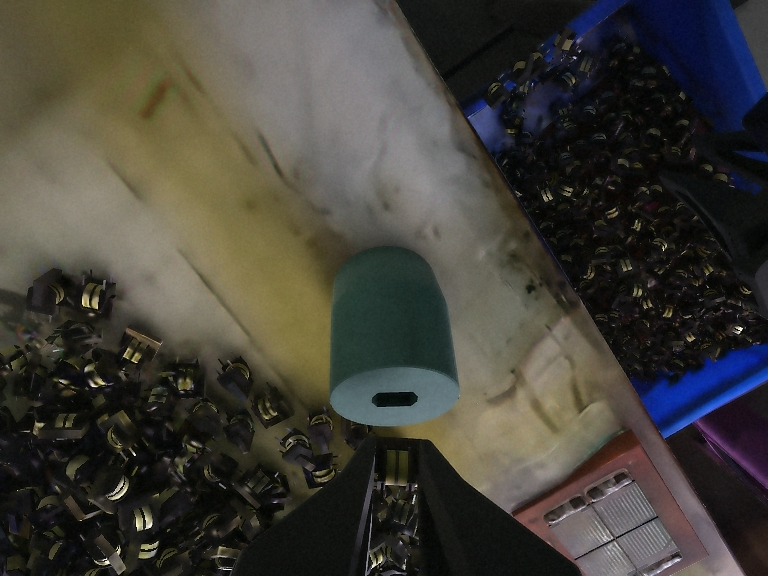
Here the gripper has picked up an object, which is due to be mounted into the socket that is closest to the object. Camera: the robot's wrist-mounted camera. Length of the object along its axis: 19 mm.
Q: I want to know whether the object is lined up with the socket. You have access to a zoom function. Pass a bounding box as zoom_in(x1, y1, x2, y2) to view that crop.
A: zoom_in(260, 330, 460, 530)
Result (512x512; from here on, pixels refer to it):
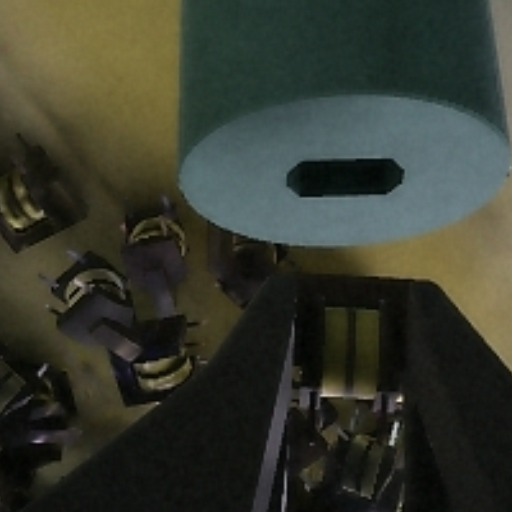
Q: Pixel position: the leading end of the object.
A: (351, 279)
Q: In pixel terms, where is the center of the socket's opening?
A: (345, 178)
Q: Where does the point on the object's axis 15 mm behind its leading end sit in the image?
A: (347, 405)
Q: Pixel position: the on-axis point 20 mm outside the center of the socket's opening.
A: (354, 324)
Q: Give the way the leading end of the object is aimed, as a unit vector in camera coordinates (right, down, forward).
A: [0.05, -0.83, 0.56]
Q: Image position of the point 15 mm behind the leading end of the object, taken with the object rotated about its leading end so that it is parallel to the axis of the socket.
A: (359, 403)
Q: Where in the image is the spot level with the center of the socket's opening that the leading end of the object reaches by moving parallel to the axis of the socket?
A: (344, 159)
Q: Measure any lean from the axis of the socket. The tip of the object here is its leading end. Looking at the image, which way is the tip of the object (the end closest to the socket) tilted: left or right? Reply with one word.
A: right
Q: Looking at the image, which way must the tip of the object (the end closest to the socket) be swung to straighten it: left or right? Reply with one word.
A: left
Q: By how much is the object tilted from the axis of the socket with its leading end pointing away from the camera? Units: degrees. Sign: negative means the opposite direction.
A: -4
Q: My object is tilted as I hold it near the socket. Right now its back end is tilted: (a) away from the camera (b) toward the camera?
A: a
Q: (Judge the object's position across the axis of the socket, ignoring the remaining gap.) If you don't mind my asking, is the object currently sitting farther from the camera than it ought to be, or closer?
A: closer
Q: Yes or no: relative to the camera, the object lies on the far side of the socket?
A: No
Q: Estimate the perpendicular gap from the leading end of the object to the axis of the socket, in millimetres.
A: 5.4 mm
